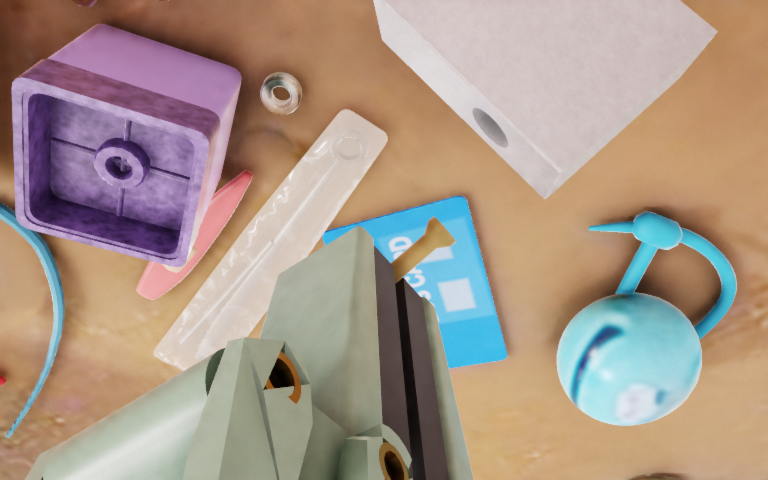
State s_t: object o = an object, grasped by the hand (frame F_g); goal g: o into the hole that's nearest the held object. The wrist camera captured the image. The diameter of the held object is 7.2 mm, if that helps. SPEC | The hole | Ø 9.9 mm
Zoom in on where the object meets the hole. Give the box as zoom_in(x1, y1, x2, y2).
zoom_in(370, 80, 600, 310)
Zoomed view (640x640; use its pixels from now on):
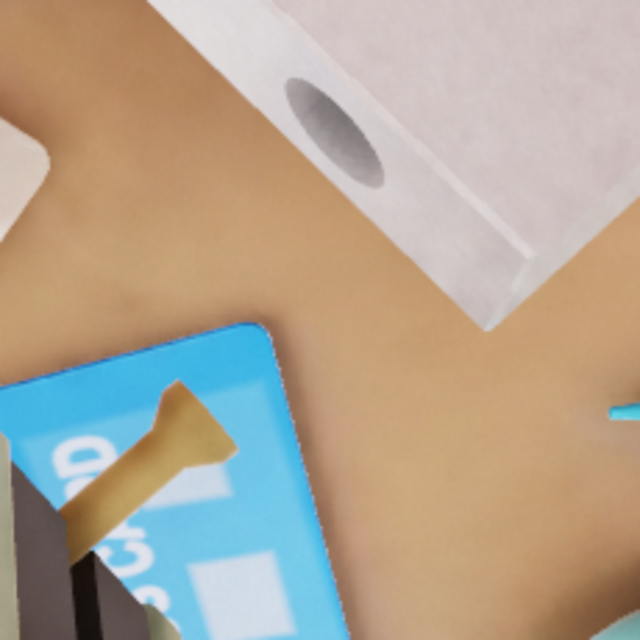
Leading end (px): (208, 415)
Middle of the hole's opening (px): (334, 133)
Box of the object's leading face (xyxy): [177, 379, 239, 450]
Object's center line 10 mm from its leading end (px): (108, 500)
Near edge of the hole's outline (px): (349, 116)
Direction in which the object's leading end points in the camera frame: [0.76, -0.65, -0.02]
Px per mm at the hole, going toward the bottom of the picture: 14.5
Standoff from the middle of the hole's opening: 18.0 mm
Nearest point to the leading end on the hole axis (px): (140, 306)
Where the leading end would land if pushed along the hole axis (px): (382, 257)

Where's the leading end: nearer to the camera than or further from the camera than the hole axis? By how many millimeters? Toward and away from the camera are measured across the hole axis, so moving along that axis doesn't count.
Further, 11.7 mm

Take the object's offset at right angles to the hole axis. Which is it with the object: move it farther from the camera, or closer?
Move it closer to the camera, 11.7 mm.

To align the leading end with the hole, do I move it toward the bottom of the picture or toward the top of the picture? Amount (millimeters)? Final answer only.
Up, 9.0 mm

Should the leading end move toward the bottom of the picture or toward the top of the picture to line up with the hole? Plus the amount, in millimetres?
Up, 9.0 mm

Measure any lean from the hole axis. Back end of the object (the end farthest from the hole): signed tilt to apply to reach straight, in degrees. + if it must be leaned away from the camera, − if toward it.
-3°

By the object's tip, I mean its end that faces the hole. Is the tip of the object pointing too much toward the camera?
Yes

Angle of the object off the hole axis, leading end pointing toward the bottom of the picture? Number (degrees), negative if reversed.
1
